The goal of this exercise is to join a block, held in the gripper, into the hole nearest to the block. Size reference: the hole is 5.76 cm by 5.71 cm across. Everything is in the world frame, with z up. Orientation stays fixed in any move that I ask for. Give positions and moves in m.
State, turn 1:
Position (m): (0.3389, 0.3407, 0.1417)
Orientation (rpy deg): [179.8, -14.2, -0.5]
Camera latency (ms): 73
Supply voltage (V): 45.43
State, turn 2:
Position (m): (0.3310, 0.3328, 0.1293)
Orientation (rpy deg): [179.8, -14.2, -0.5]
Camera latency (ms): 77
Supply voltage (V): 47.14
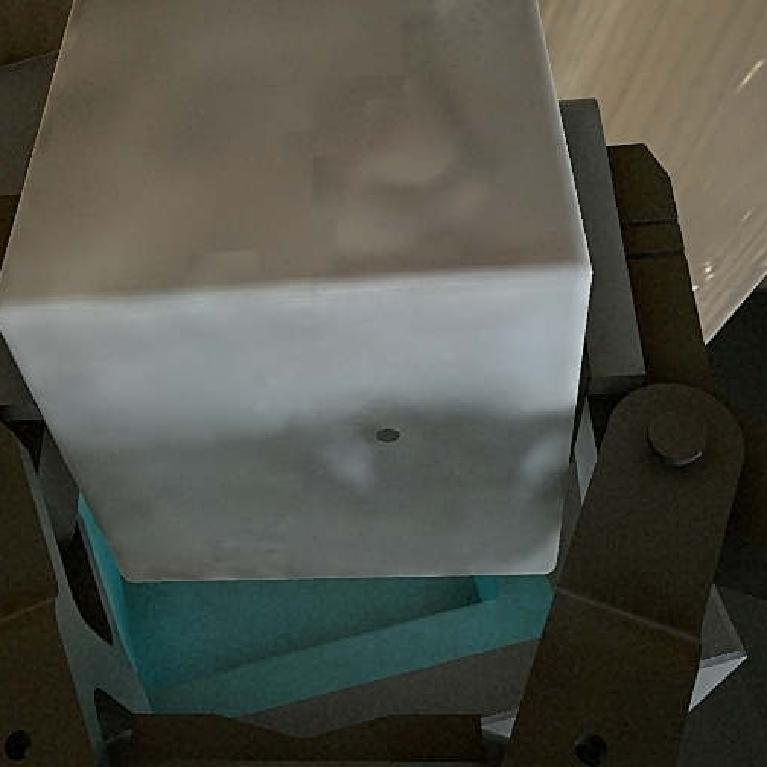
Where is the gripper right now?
(0.3310, 0.3328, 0.1293)
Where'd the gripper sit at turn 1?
(0.3389, 0.3407, 0.1417)
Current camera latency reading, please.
77 ms
